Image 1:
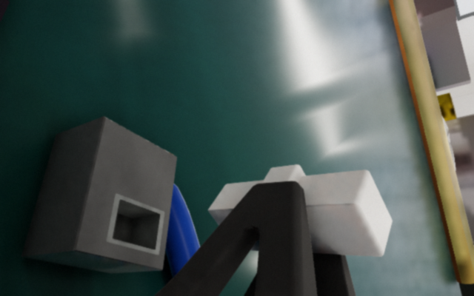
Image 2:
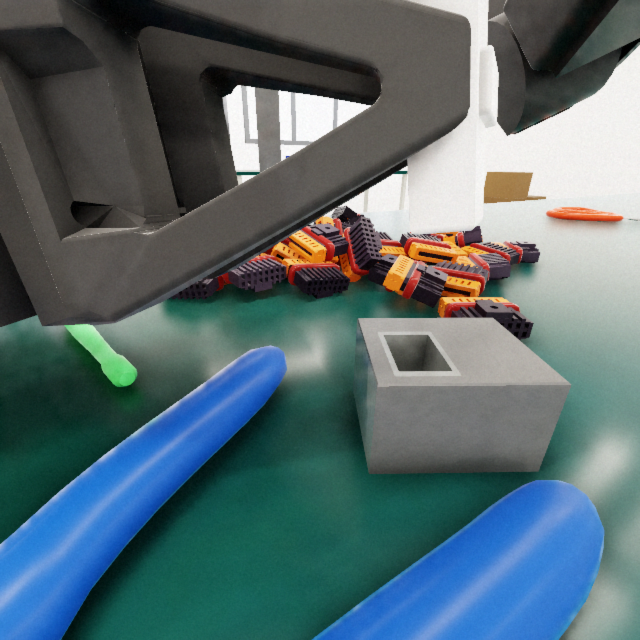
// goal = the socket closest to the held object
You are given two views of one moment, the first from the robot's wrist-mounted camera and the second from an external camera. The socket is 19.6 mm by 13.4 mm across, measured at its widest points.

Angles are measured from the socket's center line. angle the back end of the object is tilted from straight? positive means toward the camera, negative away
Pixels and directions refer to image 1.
+8.8°

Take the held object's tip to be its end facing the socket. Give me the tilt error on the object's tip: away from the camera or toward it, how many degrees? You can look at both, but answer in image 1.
Away from the camera, 8.8°

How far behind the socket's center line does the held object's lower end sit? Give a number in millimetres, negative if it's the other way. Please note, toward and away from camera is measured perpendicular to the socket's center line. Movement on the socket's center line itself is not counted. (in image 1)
+7

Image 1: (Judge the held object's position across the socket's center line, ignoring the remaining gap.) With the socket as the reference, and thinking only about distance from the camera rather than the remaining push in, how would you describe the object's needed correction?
Closer to the camera

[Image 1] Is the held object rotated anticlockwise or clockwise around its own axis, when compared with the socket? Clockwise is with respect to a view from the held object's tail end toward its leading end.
clockwise

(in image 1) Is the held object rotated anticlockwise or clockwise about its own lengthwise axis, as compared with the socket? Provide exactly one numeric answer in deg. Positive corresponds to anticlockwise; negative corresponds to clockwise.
-29.7

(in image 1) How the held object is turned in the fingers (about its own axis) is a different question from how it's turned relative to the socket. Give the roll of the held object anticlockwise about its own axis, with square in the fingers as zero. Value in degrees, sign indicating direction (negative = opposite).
-16.2

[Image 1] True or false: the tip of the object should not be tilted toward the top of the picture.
True

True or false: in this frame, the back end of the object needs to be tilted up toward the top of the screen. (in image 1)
True
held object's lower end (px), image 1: (229, 216)
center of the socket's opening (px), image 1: (138, 225)
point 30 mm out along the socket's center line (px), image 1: (205, 215)
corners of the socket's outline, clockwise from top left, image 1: (119, 199), (160, 214), (155, 250), (112, 238)
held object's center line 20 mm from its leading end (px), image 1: (281, 215)
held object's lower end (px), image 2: (448, 228)
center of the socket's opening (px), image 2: (414, 351)
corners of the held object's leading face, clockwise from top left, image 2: (409, 235), (429, 226), (483, 221), (474, 230)
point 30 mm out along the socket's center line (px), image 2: (430, 240)
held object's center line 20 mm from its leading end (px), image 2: (448, 122)
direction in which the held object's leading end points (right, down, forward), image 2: [0.12, 0.94, 0.31]
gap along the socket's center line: 34 mm
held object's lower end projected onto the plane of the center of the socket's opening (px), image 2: (426, 365)
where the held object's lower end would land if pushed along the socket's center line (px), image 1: (153, 227)
